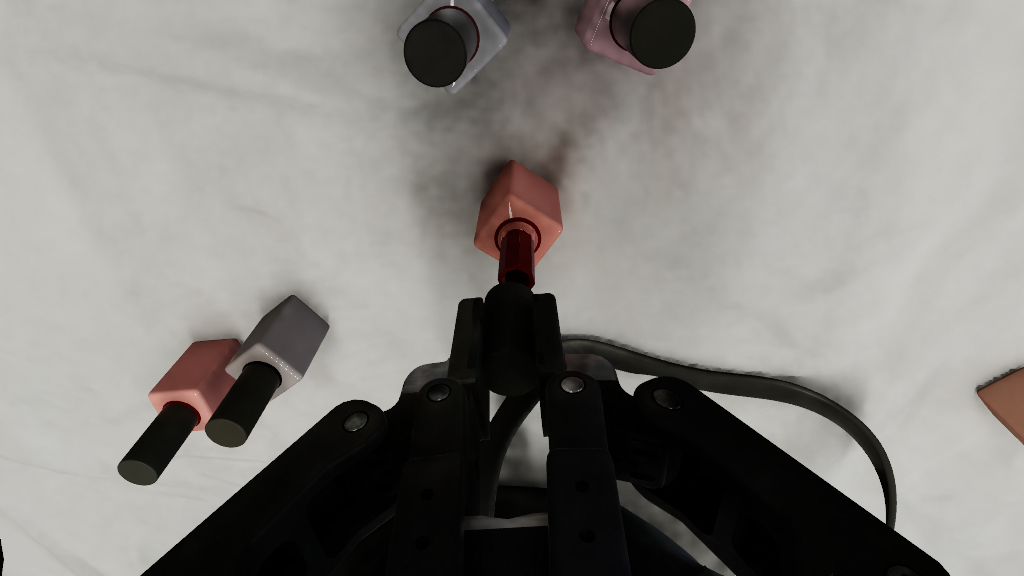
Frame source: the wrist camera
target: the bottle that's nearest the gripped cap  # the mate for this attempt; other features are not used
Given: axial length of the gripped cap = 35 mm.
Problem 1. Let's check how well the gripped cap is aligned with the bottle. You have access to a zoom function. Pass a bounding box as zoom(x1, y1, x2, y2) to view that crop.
zoom(410, 240, 580, 410)
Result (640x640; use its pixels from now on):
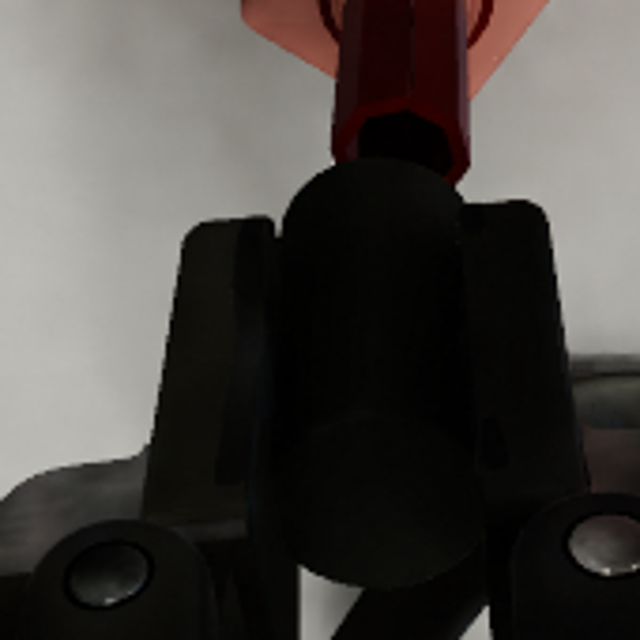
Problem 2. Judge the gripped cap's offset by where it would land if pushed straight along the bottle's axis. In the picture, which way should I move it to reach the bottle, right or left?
right
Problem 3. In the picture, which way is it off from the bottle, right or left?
left
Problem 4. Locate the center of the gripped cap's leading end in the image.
[377, 238]
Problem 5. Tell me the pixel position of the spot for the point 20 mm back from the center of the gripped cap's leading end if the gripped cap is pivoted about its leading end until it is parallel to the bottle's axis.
[371, 379]
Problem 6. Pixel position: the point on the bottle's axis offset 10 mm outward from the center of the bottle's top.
[398, 216]
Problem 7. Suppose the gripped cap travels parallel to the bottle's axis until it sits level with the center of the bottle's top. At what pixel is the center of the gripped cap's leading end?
[381, 177]
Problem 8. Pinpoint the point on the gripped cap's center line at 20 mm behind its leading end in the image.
[377, 380]
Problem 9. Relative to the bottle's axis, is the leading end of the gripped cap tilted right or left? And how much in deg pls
1 deg left
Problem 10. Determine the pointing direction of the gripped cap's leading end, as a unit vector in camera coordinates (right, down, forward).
[0.00, -0.53, 0.85]
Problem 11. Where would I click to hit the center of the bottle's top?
[400, 156]
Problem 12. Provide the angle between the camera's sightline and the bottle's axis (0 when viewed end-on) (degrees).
31
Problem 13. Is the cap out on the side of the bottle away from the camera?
Yes
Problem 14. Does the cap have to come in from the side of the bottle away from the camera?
Yes
